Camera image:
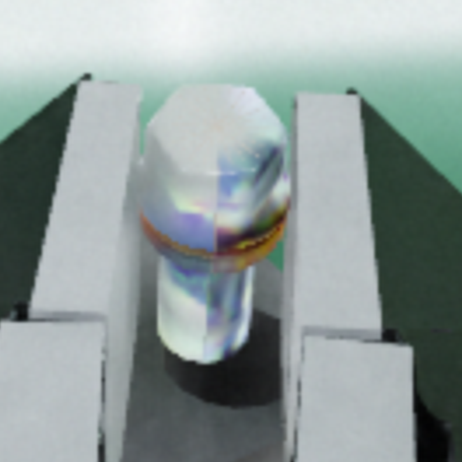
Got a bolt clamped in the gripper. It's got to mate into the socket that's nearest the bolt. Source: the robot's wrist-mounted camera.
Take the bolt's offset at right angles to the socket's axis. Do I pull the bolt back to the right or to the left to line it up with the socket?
right
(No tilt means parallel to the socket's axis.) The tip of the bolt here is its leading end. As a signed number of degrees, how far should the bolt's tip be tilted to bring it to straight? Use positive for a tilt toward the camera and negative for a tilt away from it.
+13°
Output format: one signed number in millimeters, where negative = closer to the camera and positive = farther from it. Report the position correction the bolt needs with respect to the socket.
-1.7
